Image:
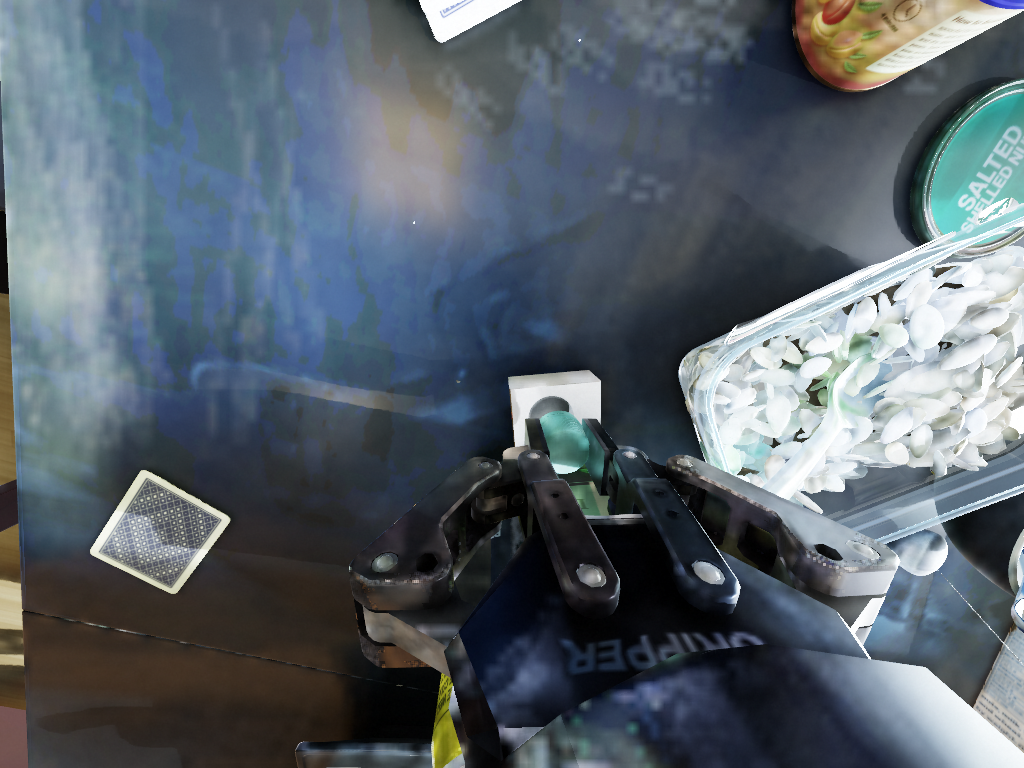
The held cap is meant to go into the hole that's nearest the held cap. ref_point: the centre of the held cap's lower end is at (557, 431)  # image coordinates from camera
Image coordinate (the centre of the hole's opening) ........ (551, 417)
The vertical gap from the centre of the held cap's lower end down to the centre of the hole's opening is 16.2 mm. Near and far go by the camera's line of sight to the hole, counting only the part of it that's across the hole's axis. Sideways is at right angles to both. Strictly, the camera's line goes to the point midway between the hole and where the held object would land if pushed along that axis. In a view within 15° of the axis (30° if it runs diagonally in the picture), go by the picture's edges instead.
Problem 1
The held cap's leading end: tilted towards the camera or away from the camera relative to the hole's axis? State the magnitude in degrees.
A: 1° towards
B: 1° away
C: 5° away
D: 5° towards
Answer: D
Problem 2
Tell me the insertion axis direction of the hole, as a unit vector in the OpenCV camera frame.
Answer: [-0.04, -0.29, 0.96]
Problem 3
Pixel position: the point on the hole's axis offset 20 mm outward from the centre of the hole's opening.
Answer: (557, 432)
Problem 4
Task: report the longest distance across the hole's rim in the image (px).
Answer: 46 px
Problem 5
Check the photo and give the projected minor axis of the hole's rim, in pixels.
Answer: 42 px
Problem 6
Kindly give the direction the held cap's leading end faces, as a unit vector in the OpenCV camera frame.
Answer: [-0.04, -0.37, 0.93]
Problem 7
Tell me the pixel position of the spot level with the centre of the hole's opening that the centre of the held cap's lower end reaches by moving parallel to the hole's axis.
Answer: (552, 419)
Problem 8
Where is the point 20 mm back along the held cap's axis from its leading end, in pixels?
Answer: (564, 452)
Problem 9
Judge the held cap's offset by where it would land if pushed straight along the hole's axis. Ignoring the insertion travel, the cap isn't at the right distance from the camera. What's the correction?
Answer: Bring it closer to the camera.
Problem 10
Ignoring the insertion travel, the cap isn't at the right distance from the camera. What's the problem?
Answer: It's too far from the camera.
